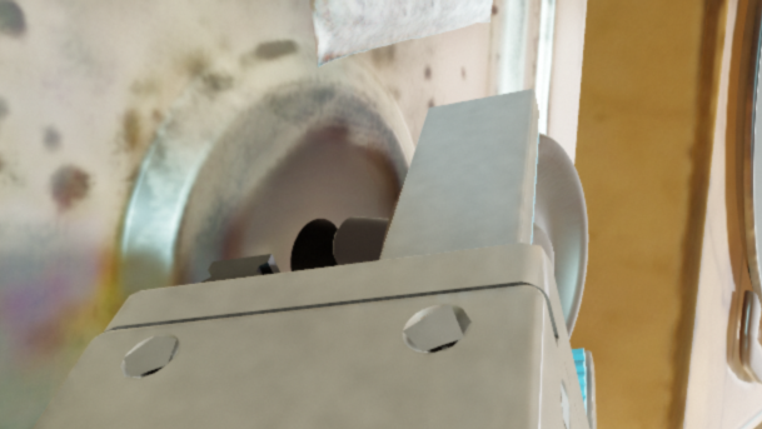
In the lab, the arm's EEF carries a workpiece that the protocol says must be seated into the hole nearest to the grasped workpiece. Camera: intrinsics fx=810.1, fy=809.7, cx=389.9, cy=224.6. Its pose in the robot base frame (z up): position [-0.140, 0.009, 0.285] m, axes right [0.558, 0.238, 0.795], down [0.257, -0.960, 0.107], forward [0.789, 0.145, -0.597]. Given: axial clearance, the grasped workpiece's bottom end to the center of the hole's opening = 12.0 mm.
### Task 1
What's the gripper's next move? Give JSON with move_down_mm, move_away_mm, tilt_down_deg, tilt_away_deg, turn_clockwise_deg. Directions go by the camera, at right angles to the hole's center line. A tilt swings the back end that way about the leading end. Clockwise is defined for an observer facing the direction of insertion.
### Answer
{"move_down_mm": 5.0, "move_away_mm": 2.1, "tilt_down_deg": -1, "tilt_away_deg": 0, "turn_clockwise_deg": 0}
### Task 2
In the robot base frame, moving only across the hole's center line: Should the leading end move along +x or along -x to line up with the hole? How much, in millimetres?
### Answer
+x, 2.7 mm
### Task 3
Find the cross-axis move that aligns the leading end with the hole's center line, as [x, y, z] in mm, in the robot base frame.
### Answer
[2.7, -4.6, 0.0]
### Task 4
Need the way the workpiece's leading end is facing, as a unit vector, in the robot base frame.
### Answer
[0.01, 0.01, -1.00]
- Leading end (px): (349, 243)
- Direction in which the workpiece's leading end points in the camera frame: [-0.79, -0.12, 0.60]
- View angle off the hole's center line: 49°
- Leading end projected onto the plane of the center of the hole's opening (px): (315, 238)
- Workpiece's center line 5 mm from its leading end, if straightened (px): (364, 246)
